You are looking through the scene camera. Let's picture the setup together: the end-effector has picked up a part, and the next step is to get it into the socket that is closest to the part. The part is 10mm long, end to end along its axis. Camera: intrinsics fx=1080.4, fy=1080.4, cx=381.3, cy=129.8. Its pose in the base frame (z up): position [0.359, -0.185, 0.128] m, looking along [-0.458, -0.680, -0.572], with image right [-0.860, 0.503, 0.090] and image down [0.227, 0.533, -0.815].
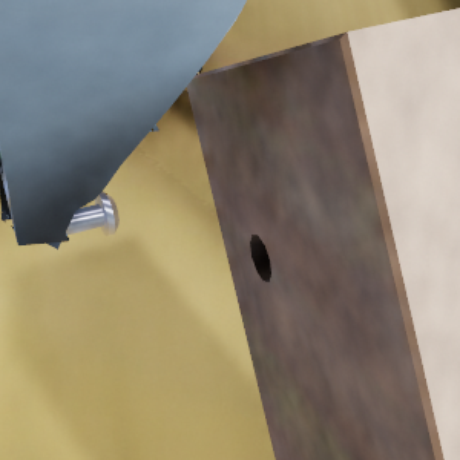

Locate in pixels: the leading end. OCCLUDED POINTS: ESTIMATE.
[116, 211]

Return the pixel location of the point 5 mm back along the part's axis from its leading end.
[74, 221]

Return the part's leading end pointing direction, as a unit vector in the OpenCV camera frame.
[0.86, -0.21, 0.46]

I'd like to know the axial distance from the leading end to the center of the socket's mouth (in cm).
1.56

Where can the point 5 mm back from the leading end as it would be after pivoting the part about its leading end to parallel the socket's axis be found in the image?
[74, 222]

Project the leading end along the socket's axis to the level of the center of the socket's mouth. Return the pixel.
[235, 178]

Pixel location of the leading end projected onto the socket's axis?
[141, 295]

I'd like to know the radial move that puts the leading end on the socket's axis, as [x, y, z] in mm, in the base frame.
[0.0, 7.7, -7.1]

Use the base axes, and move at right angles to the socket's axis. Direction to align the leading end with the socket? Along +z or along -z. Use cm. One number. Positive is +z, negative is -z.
-0.71

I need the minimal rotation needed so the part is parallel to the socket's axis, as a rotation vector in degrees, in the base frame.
[0, 1, 1]

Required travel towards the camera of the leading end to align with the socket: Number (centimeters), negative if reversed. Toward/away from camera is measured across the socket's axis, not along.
0.09

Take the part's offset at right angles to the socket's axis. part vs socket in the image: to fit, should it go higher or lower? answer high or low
low

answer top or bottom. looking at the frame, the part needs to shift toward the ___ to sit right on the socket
bottom
